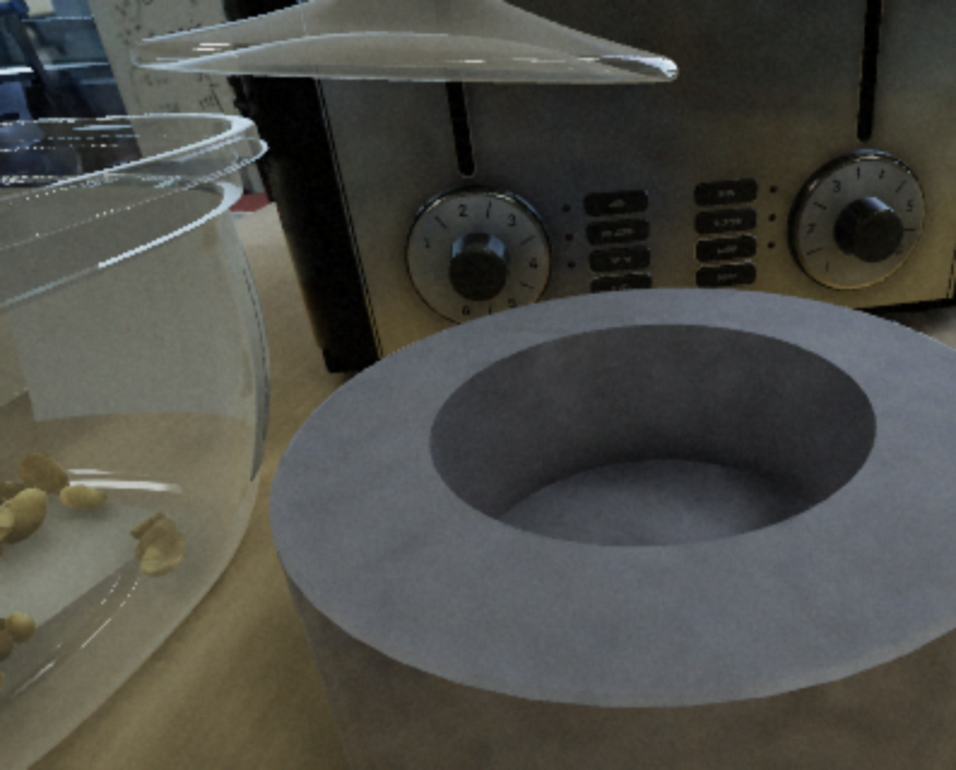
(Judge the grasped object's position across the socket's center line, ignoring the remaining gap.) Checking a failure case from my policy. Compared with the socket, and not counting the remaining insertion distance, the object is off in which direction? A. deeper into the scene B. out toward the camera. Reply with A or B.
A

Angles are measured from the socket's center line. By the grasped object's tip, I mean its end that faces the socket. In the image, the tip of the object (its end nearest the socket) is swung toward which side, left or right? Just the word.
left

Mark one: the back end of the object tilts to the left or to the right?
right

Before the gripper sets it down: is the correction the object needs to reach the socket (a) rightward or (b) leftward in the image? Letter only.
a

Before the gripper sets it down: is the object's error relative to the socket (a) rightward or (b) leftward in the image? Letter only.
b

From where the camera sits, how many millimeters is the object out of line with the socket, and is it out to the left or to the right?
32.0 mm, to the left

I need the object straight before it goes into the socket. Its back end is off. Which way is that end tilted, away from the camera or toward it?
Away from the camera.

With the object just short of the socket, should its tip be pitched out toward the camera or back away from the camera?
Back away from the camera

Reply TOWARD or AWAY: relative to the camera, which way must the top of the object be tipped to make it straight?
TOWARD
